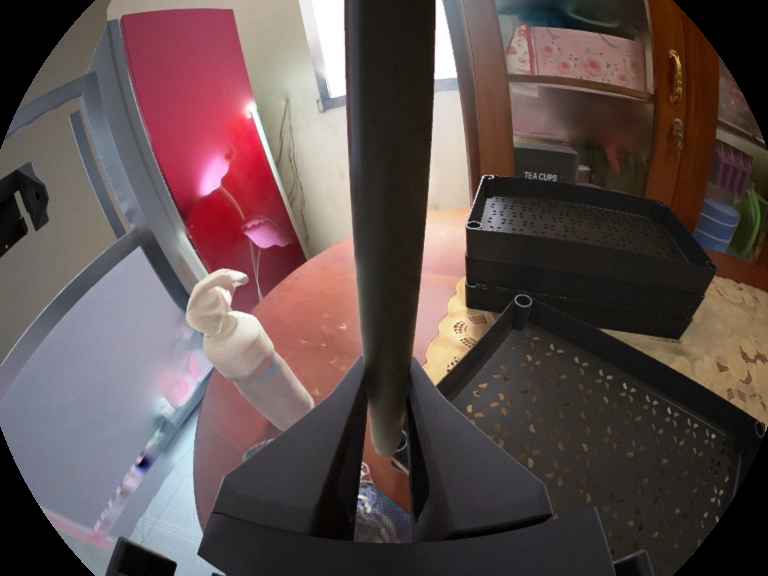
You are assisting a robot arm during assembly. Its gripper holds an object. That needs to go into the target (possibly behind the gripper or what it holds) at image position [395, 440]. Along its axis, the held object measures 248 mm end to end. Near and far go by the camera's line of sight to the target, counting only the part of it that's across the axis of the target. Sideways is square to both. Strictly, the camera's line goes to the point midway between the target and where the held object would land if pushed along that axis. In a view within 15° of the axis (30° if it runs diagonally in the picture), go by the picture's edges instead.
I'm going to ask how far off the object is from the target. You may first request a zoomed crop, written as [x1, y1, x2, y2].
[350, 390, 450, 490]
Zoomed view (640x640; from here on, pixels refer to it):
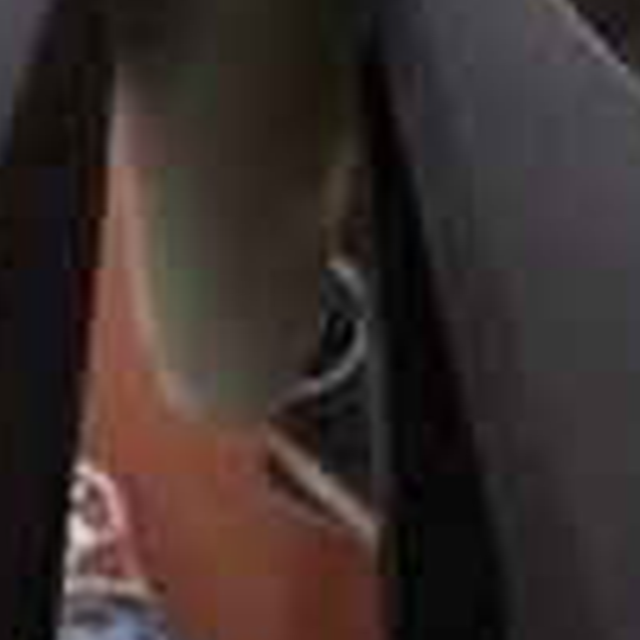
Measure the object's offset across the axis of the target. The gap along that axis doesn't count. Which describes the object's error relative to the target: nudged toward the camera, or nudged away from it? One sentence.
It's nudged toward the camera.
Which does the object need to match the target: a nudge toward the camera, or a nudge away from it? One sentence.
It needs a nudge away from the camera.
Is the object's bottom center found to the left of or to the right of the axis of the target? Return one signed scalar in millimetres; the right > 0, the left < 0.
-7
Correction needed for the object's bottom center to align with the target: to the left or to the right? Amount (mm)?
right, 7 mm
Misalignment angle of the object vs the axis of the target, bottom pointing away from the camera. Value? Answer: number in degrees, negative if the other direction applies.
+4
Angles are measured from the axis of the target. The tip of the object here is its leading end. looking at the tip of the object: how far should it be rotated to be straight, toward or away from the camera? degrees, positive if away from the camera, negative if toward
-4°
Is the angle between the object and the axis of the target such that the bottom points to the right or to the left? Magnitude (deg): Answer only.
left, 9 degrees
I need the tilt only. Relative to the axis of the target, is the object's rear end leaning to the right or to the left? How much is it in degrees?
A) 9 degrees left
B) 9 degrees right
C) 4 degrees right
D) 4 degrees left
B
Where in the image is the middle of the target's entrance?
(289, 321)
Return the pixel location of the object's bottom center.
(230, 369)
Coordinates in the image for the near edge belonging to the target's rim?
(316, 377)
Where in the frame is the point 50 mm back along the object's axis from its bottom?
(234, 165)
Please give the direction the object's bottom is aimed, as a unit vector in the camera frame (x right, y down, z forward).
[0.00, 0.77, 0.63]
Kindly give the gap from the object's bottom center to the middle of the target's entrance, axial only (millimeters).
7 mm
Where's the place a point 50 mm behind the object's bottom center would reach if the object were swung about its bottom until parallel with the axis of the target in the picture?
(124, 163)
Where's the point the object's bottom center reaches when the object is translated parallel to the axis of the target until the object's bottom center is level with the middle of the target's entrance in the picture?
(242, 391)
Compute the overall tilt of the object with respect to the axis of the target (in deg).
9 degrees
